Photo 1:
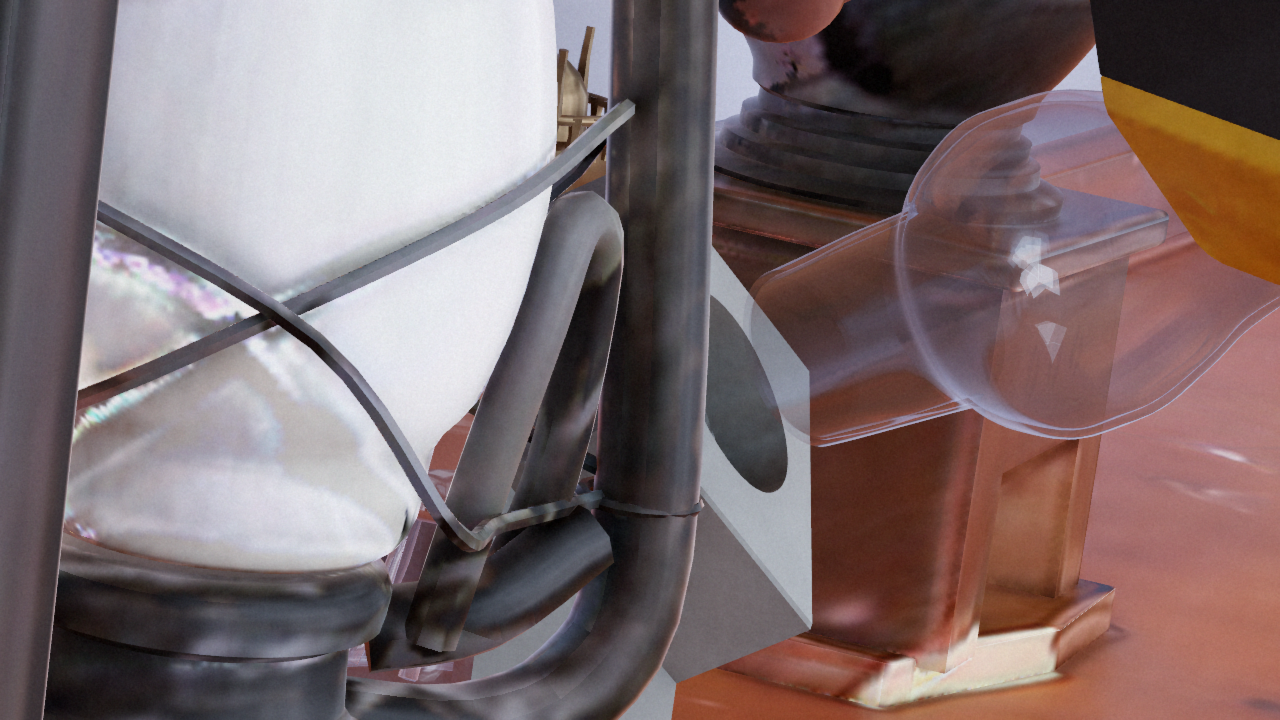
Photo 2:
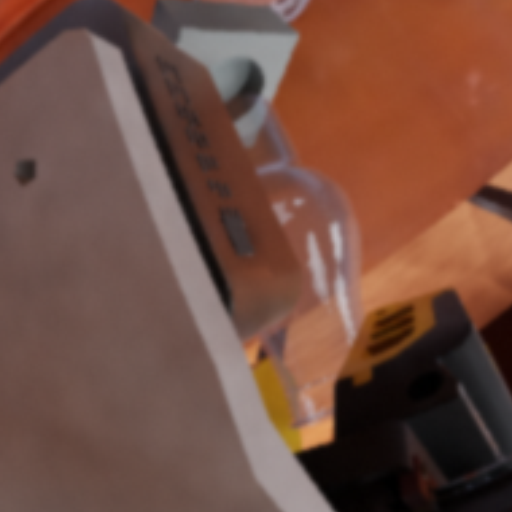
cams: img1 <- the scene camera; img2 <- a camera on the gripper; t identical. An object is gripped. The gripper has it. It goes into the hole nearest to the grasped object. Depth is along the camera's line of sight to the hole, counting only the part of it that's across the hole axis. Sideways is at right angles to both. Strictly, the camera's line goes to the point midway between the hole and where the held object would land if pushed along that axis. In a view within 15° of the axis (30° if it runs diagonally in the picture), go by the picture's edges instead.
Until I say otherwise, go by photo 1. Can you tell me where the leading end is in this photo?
[801, 357]
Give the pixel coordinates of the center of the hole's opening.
[733, 390]
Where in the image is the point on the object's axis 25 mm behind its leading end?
[933, 310]
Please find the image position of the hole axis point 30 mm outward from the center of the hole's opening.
[907, 317]
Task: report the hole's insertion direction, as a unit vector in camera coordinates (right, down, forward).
[-0.86, 0.37, 0.36]
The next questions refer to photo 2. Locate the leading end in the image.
[237, 117]
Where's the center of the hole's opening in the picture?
[226, 94]
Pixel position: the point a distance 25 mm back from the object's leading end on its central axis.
[258, 175]
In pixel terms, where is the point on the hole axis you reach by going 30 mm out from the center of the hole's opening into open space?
[266, 145]
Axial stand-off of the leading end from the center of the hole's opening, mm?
12.8 mm
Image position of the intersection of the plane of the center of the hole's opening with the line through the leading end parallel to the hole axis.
[221, 97]
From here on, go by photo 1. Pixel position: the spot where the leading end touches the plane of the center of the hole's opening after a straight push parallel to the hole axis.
[727, 389]
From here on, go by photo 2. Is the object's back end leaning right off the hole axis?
No
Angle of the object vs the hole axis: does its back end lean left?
Yes
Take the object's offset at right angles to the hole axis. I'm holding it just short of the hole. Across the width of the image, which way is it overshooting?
To the left.
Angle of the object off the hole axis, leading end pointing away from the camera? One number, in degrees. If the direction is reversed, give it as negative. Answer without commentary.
-4
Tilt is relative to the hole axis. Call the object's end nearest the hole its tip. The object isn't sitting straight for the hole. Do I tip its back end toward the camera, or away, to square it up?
Toward
